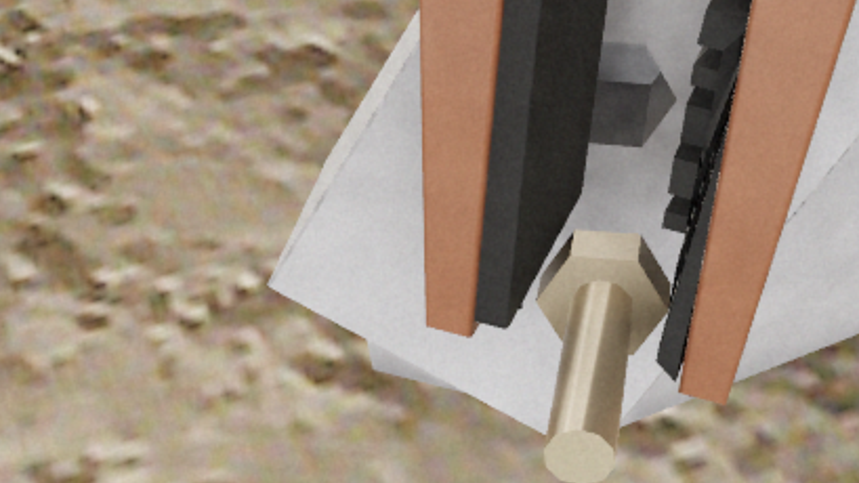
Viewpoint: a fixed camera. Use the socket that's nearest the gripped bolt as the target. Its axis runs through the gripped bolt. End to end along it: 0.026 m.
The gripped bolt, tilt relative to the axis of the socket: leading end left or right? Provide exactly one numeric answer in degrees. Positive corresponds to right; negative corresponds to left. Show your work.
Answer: Leading end at [606, 279]
20 mm back along its center line: [586, 411]
If it were straight, that would be at [584, 411]
The difference has a component of 1.9 px right
At about 11.8 px/mm, that's 1.9 / 11.8 = 0.2 mm
Its back end leans asin(0.2 / 20) = 1° that way, so its leading end points left
So: -1

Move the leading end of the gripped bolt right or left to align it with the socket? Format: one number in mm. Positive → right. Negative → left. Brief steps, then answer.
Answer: Leading end at [606, 279], socket at [610, 94]
Gap along the axis ≈ 31.7 mm
Pushed straight in, it lands at [632, 121]
Its miss has a component of 26.5 px right
Scale that way ≈ 9.01 px/mm
Offset = 26.5 / 9.01 = 2.9 mm
So: -2.9

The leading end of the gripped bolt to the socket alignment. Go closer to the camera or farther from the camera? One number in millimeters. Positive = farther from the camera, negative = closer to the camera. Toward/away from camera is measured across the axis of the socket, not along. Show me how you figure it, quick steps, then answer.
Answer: Leading end at [606, 279], socket at [610, 94]
Gap along the axis ≈ 31.7 mm
Pushed straight in, it lands at [632, 121]
Its miss has a component of 22.4 px farther from the camera
Scale that way ≈ 7.96 px/mm
Offset = 22.4 / 7.96 = 2.8 mm
So: -2.8
